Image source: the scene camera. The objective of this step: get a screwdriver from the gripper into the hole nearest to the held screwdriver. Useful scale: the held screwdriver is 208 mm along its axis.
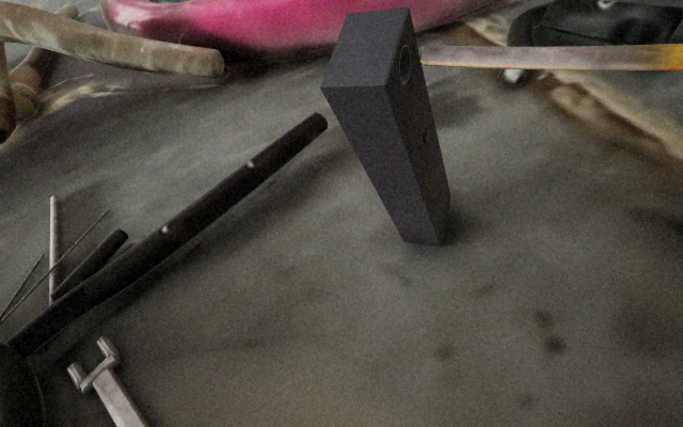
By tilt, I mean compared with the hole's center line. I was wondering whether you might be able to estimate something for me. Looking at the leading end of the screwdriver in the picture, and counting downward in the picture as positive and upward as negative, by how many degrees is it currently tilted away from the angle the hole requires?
-5°
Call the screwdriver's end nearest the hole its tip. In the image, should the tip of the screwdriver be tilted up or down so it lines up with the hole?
down
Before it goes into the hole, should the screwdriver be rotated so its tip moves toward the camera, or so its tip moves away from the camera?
It should be rotated so its tip moves away from the camera.
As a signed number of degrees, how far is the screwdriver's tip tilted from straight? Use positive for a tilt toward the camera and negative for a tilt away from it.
+10°
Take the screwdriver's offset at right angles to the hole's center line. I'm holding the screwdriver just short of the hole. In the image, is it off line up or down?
up
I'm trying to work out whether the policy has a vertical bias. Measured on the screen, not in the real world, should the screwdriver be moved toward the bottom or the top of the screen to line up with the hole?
Bottom
